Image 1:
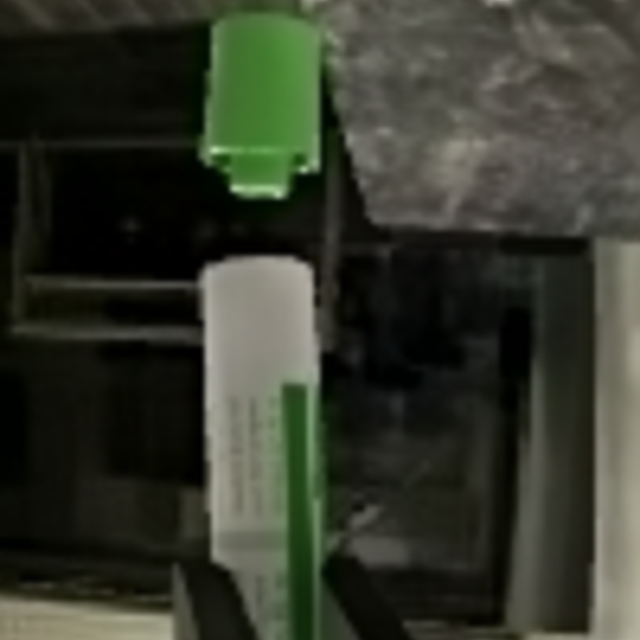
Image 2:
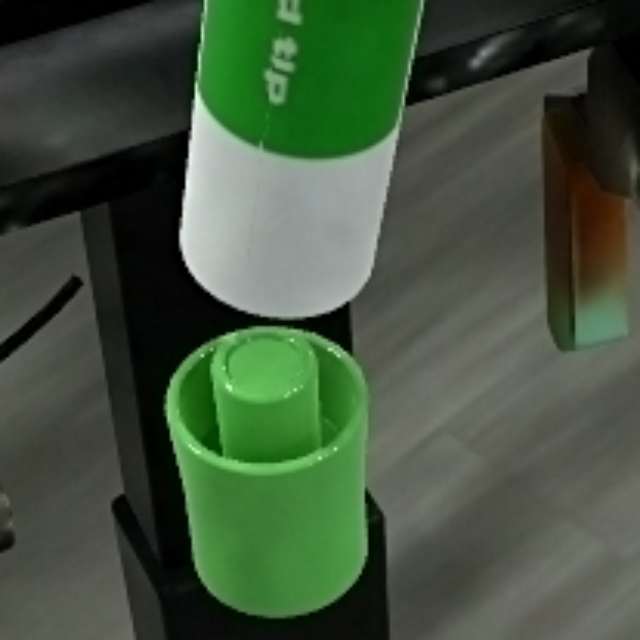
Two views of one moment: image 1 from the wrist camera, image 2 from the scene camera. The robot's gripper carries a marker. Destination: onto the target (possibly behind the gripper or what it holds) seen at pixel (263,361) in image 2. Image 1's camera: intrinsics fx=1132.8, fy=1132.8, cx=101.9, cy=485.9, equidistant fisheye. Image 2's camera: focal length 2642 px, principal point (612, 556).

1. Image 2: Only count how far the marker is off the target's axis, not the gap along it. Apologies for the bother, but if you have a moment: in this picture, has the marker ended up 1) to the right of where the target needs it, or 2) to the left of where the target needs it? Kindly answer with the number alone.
1

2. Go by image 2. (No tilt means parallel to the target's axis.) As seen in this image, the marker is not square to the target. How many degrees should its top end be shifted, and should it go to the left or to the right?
9 degrees, to the left

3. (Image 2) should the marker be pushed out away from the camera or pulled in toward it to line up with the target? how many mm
pulled in toward the camera, 1 mm

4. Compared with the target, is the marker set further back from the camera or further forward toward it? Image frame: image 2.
Further back
